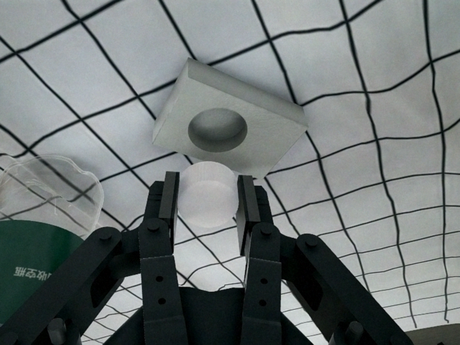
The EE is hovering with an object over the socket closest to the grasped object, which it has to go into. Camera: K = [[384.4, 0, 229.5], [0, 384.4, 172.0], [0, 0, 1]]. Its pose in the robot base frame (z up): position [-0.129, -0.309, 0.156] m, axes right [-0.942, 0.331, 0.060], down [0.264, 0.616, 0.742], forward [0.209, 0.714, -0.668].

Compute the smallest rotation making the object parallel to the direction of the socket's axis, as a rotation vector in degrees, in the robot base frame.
[-12, 4, 0]

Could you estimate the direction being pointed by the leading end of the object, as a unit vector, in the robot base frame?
[0.06, 0.21, -0.98]

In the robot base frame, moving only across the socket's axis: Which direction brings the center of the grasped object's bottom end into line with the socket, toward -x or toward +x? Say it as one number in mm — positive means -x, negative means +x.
11.8

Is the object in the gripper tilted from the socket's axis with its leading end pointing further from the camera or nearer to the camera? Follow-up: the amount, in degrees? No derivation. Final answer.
Further, 12°

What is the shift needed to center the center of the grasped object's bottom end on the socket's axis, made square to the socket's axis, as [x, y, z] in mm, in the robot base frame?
[-11.8, -13.9, 0.0]

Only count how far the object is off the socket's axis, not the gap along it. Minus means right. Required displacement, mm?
-6.5 mm

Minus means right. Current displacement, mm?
6.5 mm

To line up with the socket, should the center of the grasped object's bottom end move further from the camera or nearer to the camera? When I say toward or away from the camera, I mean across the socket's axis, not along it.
Nearer

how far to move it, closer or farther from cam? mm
closer, 17.0 mm

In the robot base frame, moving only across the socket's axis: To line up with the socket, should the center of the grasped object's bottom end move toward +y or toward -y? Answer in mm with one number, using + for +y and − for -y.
-13.9

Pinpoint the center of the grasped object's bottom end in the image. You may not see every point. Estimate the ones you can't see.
[207, 185]

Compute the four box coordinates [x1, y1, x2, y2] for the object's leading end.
[178, 161, 237, 207]

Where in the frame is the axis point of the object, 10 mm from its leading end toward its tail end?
[208, 197]

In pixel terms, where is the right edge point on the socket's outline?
[247, 130]

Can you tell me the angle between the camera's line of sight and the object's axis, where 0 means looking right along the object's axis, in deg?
37°

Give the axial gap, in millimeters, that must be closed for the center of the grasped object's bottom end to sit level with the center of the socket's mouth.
23.6 mm

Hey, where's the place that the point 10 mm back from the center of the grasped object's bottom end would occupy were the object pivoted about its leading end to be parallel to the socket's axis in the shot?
[208, 200]

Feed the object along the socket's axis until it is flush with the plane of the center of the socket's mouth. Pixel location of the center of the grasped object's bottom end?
[207, 154]

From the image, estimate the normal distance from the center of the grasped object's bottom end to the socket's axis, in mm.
18.2 mm
